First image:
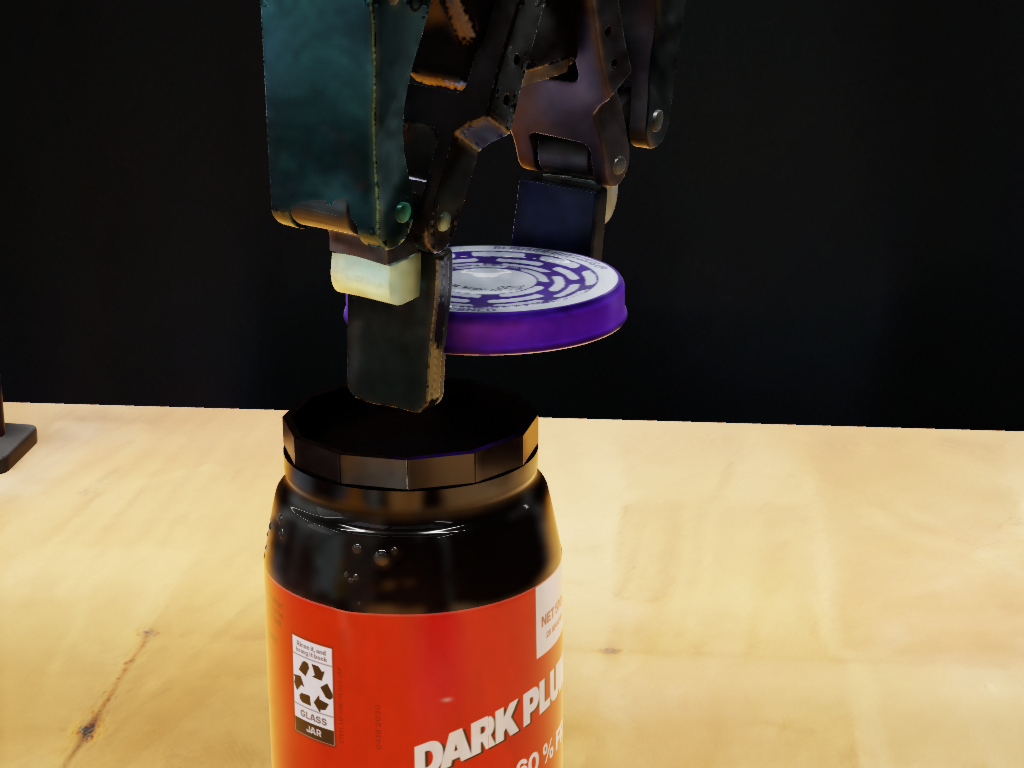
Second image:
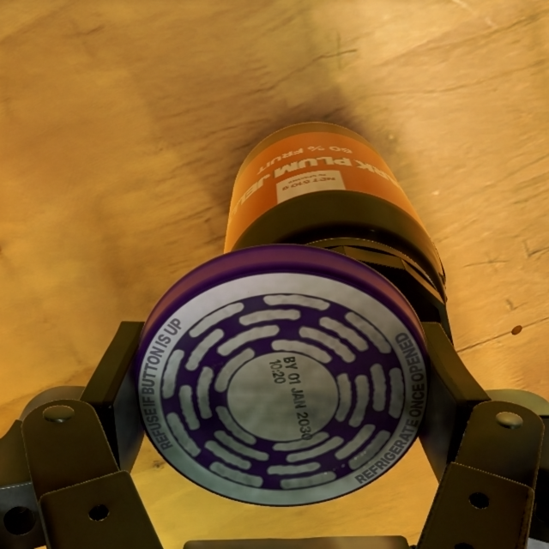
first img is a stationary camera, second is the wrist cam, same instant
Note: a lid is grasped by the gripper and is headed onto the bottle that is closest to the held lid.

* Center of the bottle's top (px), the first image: (411, 414)
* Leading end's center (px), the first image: (485, 315)
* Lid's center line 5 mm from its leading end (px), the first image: (485, 294)
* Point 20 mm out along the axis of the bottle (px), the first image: (410, 333)
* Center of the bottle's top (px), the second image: (343, 357)
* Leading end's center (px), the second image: (282, 375)
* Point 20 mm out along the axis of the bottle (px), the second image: (352, 405)
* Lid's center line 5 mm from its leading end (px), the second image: (282, 388)
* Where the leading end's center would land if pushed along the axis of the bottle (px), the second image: (280, 326)
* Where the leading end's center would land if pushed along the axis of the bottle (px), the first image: (486, 401)
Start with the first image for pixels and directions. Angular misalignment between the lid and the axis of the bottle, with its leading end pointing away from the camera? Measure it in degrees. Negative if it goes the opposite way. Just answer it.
-1
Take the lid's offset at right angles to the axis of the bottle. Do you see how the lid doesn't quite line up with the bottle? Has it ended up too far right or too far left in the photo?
It's ended up too far right.
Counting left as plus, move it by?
18 mm
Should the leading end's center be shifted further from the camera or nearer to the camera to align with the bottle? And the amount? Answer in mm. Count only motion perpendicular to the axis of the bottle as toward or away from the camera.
Nearer, 9 mm
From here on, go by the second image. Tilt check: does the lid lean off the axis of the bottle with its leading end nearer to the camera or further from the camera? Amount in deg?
0°
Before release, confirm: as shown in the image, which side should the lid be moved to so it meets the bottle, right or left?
Right
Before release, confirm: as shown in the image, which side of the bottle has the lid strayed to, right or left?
Left
